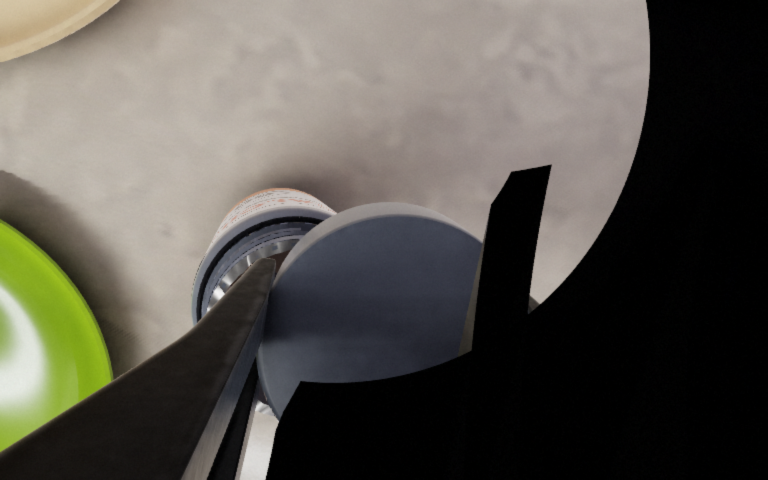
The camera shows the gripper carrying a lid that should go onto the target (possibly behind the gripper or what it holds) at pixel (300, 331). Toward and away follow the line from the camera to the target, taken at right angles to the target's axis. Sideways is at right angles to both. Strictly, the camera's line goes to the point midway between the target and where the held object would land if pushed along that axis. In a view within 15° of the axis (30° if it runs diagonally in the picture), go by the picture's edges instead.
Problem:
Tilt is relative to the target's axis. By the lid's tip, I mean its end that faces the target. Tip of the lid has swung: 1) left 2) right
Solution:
2
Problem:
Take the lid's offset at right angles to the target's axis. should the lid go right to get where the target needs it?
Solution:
no
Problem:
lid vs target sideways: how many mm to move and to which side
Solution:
17 mm, left
